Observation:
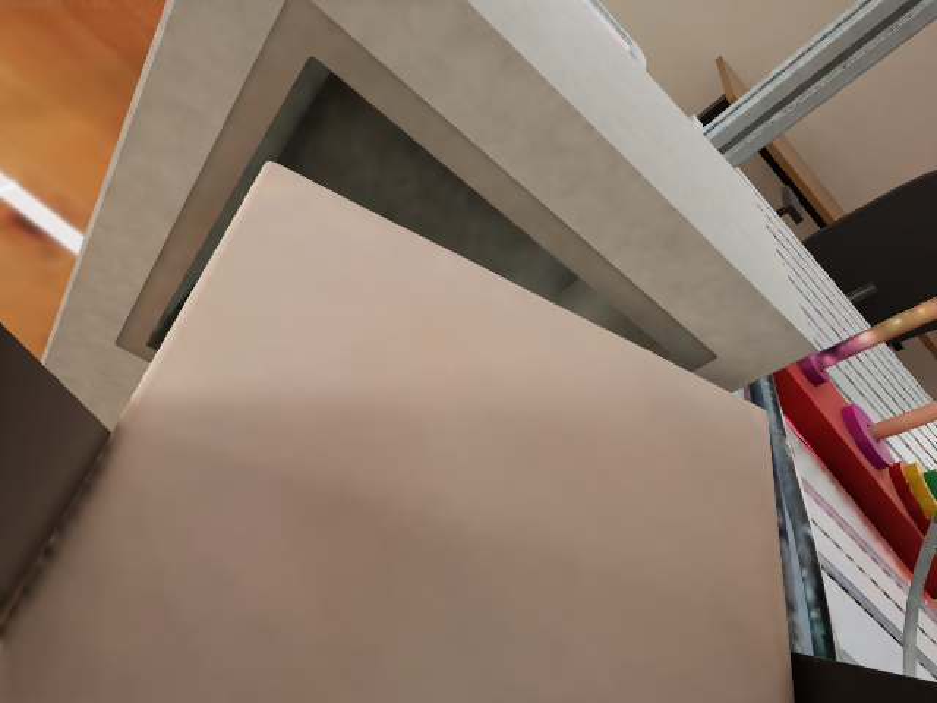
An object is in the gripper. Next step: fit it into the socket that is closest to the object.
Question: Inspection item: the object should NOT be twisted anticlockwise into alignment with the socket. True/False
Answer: True
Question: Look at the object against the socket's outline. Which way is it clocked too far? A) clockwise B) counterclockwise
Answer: B
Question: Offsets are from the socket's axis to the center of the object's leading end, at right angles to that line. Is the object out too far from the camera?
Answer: No
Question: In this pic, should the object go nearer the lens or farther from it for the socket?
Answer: Farther
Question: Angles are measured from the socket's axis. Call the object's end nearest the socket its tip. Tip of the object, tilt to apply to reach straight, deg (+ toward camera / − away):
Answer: -13°
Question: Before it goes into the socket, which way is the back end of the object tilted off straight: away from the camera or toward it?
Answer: The back end is tilted 13° away from the camera.
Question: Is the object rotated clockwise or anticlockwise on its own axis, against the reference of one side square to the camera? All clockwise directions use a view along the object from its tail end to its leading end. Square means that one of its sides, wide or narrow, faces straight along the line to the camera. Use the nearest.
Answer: Clockwise
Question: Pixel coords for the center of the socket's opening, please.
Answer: (387, 350)
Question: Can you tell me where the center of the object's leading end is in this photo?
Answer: (434, 400)
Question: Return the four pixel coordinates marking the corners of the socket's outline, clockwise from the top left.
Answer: (310, 53), (674, 356), (424, 495), (145, 344)
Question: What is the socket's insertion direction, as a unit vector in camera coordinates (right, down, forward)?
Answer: [0.14, -0.70, 0.70]
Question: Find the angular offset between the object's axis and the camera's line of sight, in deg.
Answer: 65°
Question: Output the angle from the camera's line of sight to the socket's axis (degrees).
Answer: 48°
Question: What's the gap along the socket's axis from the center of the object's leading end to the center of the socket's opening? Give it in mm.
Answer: 10.5 mm
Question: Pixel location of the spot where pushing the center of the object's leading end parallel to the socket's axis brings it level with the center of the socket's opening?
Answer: (447, 348)
